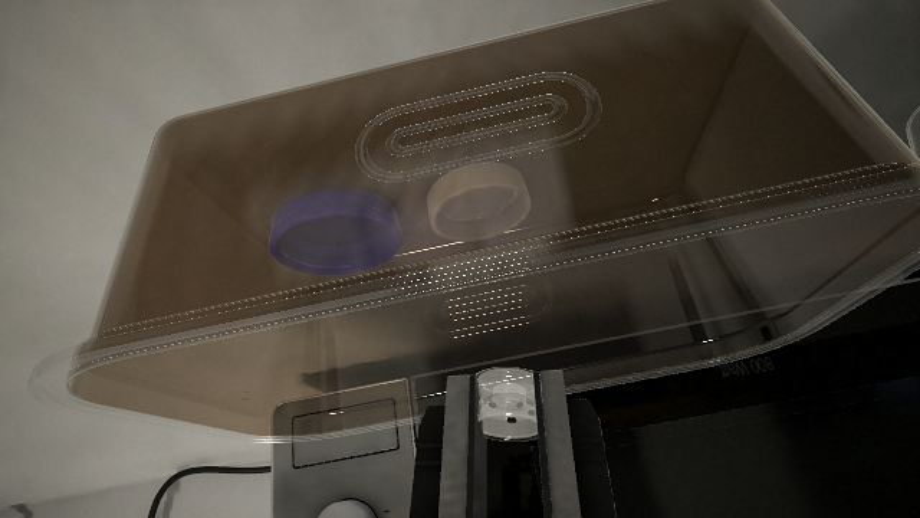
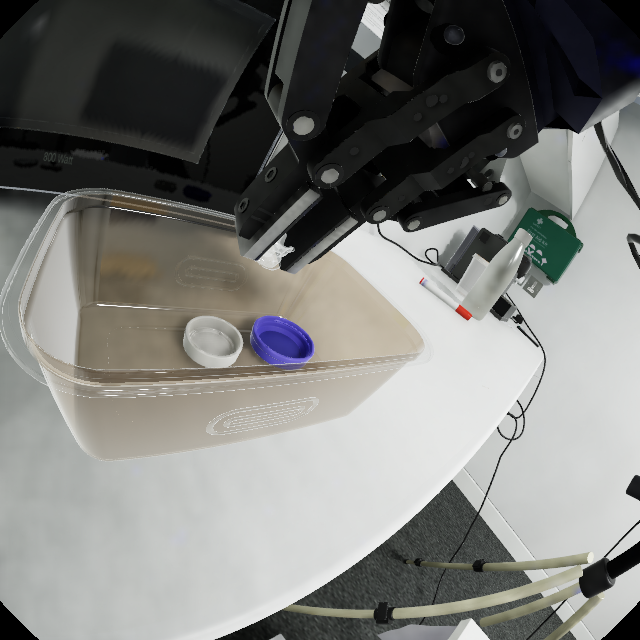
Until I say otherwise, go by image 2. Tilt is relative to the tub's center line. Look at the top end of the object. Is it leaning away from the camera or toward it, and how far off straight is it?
Toward the camera, 5 degrees
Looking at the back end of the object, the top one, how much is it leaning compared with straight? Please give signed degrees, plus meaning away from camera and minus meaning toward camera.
-5°
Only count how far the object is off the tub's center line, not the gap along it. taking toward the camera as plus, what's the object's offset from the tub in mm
-4.1 mm
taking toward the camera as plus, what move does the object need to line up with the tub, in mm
+4.1 mm
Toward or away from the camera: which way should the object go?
Toward the camera
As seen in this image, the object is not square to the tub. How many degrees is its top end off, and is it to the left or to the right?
17 degrees, to the right
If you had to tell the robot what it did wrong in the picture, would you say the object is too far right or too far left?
I'd say it's too far left.
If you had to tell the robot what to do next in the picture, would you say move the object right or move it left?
I'd say move it right.
